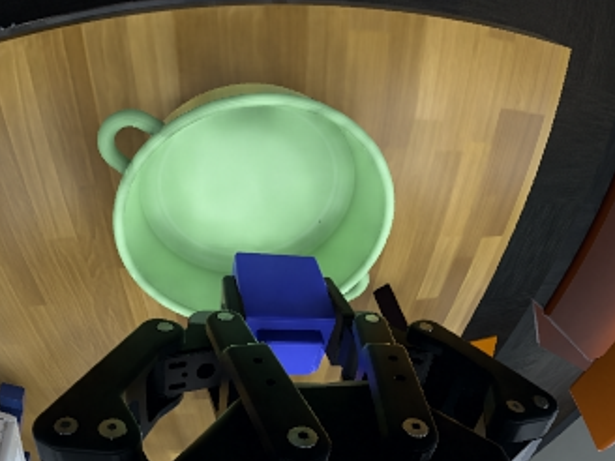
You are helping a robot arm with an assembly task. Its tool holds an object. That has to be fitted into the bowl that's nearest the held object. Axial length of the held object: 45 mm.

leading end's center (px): (269, 281)
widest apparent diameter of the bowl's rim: 267 px
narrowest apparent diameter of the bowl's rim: 215 px
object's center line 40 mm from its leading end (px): (284, 349)
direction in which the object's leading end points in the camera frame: [-0.03, -0.60, 0.80]
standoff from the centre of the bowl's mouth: 43 mm
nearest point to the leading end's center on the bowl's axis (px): (270, 293)
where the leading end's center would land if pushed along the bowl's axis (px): (257, 224)

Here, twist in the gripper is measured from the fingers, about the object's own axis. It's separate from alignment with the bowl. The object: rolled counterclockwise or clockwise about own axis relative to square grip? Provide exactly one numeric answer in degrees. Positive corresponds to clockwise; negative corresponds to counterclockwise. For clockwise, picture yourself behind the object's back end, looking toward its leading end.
3

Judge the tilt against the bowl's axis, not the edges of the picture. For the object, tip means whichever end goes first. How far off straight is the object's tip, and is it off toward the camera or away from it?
5°, away from the camera

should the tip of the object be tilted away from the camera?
no

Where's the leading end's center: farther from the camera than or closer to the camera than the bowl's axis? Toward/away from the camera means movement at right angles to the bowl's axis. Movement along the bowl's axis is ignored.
closer

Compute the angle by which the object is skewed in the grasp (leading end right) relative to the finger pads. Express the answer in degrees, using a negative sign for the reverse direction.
-2

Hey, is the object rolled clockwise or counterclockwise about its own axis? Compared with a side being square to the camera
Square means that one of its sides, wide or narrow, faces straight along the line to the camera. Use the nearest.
clockwise
